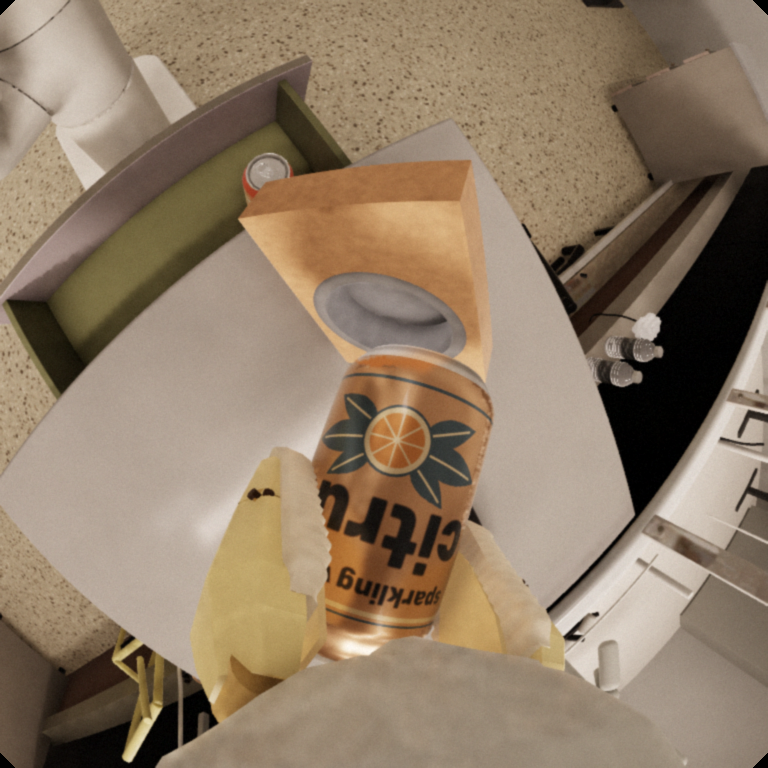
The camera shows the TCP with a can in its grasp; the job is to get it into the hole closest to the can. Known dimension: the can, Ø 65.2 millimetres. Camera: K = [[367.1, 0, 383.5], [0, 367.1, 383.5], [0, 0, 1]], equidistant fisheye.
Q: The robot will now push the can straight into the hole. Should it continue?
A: Not yet. Swing the can's back end 3° closer to the camera, pivoting on its leading end. Move the can 23.6 mm left and 18.6 mm farther from the camera. Then push it straight in.

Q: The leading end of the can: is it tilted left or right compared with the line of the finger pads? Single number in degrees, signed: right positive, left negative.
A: -4
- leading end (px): (425, 374)
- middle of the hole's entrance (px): (387, 324)
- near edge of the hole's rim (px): (394, 287)
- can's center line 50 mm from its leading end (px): (390, 488)
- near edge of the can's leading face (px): (438, 350)
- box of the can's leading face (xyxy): [366, 342, 487, 399]
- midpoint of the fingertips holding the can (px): (382, 499)
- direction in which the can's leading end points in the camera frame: [0.30, -0.91, 0.30]
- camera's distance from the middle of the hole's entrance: 18.6 cm
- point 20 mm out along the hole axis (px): (375, 359)
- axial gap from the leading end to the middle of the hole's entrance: 27.7 mm
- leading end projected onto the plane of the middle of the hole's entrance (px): (440, 321)
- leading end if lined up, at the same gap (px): (370, 373)
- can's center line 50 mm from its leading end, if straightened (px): (391, 488)
